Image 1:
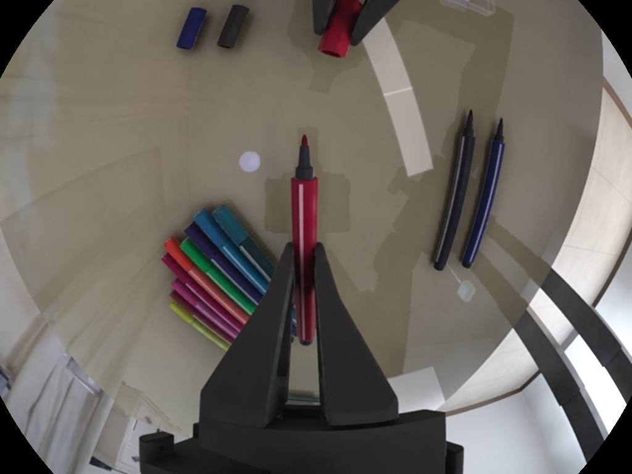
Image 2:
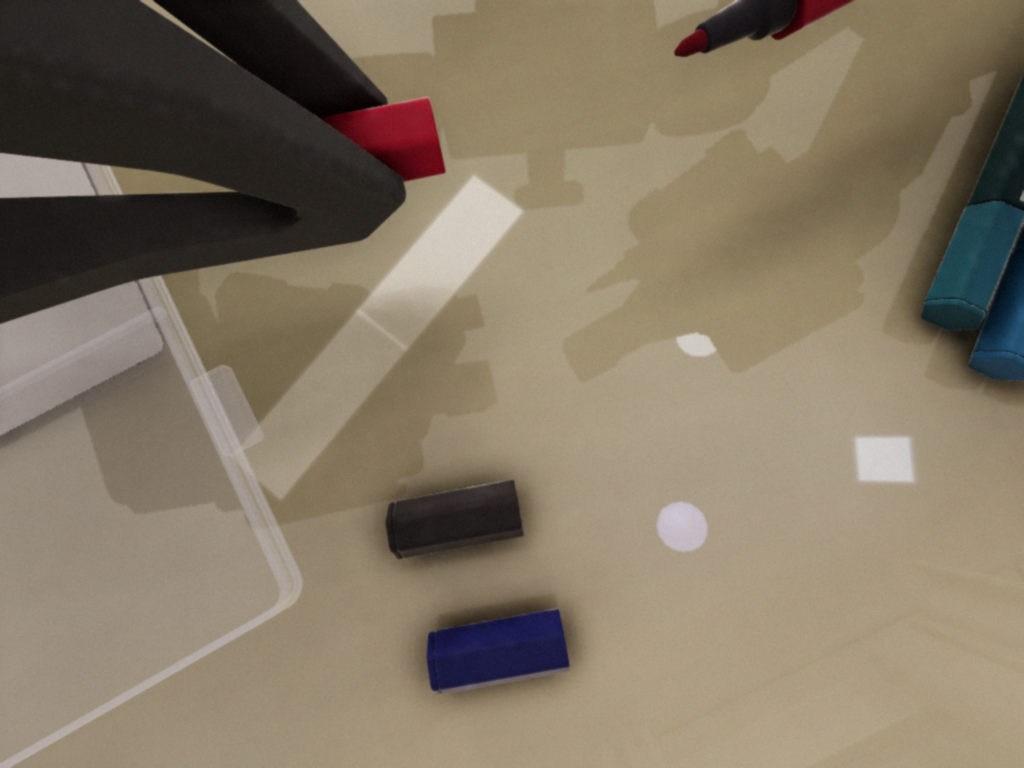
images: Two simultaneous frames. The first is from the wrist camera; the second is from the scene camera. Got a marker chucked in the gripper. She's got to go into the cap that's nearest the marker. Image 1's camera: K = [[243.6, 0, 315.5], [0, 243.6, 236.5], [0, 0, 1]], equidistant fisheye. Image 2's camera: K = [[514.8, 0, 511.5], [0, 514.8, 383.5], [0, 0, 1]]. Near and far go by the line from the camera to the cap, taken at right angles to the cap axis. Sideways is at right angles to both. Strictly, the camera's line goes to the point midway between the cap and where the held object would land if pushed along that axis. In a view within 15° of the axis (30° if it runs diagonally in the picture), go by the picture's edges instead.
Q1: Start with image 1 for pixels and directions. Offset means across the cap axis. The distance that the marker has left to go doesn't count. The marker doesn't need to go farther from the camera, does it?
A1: Yes, it does.
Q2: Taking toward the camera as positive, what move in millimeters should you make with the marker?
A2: -7.0 mm
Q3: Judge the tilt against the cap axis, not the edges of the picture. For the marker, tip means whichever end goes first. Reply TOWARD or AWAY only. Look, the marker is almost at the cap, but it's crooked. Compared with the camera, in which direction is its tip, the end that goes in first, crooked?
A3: AWAY
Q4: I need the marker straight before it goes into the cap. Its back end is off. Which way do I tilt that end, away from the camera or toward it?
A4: Away from the camera.
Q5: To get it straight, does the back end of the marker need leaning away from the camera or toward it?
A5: Away from the camera
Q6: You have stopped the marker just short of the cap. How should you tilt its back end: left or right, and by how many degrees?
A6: Left, 16°
